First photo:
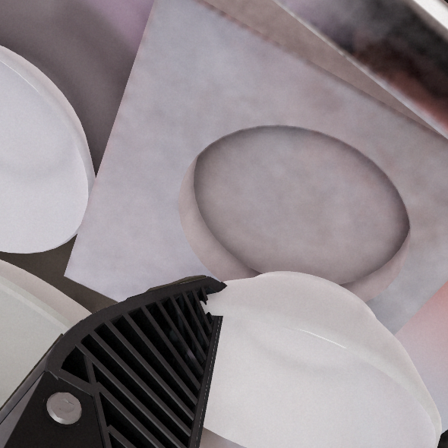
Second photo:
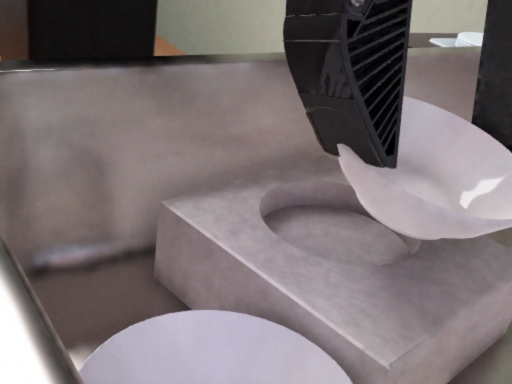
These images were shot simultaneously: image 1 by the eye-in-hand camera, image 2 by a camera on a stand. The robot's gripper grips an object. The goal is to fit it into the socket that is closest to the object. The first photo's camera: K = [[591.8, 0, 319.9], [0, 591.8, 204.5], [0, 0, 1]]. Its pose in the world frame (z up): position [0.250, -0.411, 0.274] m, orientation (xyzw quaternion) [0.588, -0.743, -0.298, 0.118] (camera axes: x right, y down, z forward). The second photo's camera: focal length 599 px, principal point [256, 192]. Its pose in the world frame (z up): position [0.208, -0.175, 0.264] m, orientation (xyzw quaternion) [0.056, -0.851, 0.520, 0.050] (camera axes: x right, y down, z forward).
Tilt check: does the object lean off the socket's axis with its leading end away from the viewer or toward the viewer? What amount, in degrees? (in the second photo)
5.9° away
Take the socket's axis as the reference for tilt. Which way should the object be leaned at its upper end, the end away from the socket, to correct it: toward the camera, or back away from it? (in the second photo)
Back away from it
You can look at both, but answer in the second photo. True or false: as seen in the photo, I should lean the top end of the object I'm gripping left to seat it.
True
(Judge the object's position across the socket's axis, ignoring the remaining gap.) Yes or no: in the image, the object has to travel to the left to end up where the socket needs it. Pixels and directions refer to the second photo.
Yes
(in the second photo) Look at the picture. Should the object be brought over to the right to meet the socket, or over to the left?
left
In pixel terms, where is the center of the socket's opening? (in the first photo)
[291, 229]
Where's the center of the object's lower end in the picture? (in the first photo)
[309, 316]
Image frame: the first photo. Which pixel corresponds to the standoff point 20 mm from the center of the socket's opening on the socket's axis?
[271, 286]
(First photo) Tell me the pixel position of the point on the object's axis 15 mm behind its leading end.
[291, 369]
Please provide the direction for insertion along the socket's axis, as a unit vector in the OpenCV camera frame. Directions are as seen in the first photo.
[0.18, -0.58, 0.80]
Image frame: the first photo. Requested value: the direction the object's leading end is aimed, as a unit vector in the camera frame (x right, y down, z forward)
[0.26, -0.71, 0.65]
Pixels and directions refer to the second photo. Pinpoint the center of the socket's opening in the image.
[339, 218]
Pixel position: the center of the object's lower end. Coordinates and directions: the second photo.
[403, 204]
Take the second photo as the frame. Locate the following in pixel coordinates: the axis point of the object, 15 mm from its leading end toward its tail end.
[422, 170]
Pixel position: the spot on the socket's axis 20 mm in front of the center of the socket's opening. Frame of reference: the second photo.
[352, 167]
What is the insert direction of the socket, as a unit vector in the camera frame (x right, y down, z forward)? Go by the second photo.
[-0.14, 0.88, 0.45]
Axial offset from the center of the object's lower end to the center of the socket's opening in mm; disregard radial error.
9 mm
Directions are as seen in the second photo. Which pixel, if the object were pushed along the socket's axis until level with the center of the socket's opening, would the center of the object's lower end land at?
[397, 226]
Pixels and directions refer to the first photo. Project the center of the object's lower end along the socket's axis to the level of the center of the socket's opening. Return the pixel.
[315, 291]
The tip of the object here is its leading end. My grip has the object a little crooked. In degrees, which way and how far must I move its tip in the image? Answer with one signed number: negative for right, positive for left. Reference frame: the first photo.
2.7°
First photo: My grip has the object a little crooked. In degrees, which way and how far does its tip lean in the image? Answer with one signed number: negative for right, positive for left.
-2.7°
